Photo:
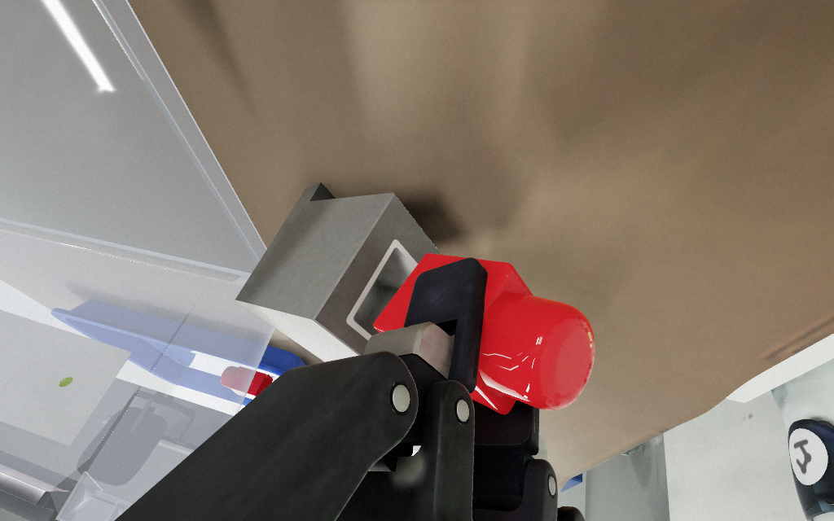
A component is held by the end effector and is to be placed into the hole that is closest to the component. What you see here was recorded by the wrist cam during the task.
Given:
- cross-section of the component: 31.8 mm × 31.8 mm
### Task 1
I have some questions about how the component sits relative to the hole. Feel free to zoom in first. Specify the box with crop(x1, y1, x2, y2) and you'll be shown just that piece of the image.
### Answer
crop(290, 110, 660, 480)
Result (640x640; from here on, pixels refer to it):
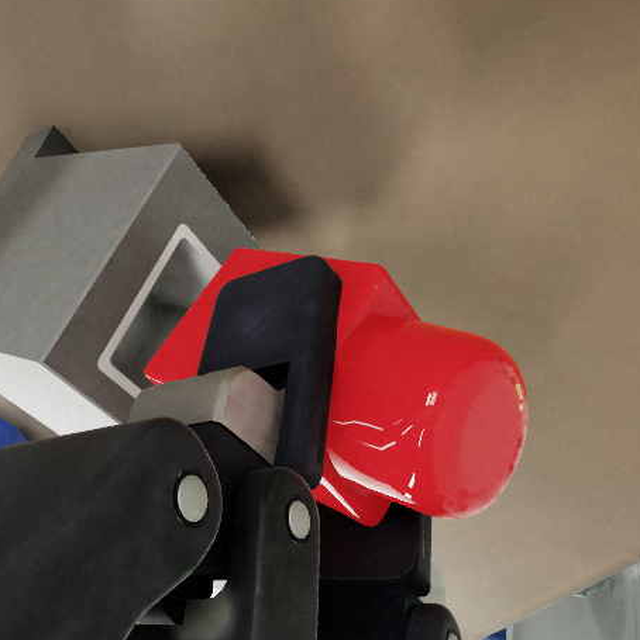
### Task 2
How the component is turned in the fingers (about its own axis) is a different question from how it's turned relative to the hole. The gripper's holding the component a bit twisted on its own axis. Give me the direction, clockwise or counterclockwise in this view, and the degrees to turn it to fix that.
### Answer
Counterclockwise, 2°
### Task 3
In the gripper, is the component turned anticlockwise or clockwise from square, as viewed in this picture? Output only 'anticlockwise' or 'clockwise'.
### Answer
clockwise
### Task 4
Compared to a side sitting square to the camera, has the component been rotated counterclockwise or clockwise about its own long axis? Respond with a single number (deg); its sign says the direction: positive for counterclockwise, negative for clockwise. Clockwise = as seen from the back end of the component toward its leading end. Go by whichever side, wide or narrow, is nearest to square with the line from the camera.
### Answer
-23
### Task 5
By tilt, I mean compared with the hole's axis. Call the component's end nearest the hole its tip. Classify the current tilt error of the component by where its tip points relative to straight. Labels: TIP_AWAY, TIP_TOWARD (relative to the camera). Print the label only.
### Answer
TIP_AWAY
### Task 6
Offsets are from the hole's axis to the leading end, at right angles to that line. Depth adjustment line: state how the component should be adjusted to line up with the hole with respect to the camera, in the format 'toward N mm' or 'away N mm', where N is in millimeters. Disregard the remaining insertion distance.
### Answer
away 4 mm
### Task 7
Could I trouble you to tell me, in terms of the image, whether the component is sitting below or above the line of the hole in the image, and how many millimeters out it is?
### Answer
Below, 2 mm
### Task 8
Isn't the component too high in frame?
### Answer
No
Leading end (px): [236, 354]
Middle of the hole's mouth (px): [189, 337]
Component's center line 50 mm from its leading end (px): [447, 422]
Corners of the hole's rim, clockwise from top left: [183, 235], [255, 317], [196, 435], [107, 361]
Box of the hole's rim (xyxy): [107, 235, 255, 435]
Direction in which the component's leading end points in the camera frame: [-0.60, -0.09, 0.80]
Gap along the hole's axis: 18 mm
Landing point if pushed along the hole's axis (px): [176, 343]
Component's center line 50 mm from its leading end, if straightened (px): [479, 398]
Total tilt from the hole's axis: 11°
